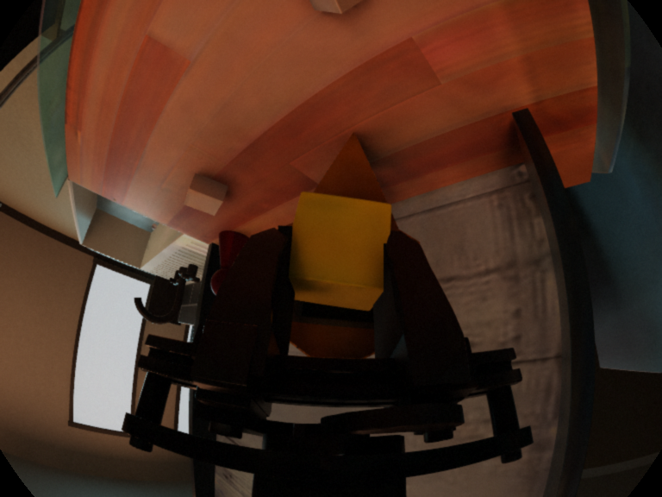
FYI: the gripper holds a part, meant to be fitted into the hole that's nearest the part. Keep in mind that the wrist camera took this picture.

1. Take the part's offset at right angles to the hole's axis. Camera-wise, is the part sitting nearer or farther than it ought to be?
farther

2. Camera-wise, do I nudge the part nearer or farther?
nearer

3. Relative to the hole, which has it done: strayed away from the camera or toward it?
away

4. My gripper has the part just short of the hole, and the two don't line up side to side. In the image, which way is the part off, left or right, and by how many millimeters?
Left, 1.6 mm

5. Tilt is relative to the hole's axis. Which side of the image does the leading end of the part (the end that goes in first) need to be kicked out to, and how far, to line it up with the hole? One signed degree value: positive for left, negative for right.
-4°

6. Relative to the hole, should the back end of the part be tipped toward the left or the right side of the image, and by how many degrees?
Toward the left side, 4 degrees

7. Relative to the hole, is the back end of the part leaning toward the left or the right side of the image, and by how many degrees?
Toward the right side, 4 degrees

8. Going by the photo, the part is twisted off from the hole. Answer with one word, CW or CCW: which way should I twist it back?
CCW
